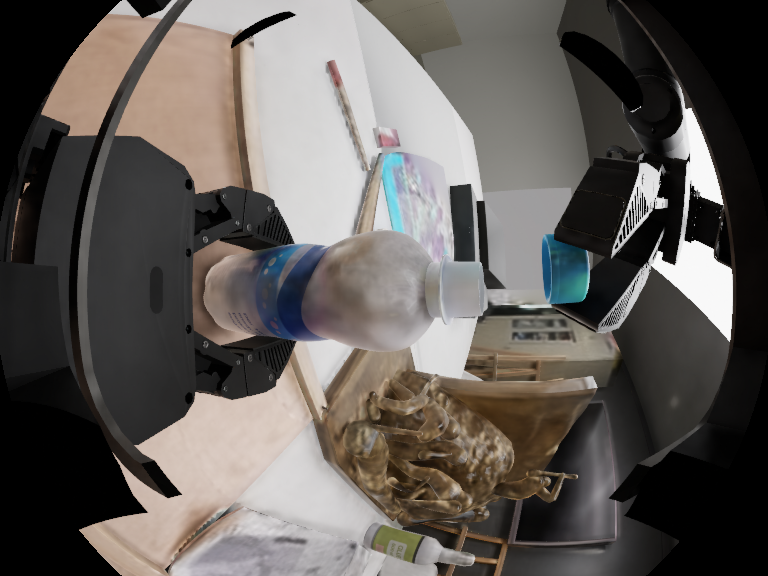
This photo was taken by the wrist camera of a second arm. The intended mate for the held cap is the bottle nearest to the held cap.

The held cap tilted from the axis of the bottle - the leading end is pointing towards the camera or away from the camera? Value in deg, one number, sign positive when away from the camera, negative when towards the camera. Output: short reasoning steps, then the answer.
If it were straight, the held cap would be seen about 98° from end-on
It's seen about 98° from end-on
Its tail end leans 98 - 98 = 0°
Answer: 0
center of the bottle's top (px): (481, 288)
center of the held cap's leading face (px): (546, 269)
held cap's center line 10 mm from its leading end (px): (567, 268)
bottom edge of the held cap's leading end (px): (547, 303)
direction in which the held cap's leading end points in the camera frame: [-0.89, 0.04, 0.45]
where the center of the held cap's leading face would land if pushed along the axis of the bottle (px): (481, 271)
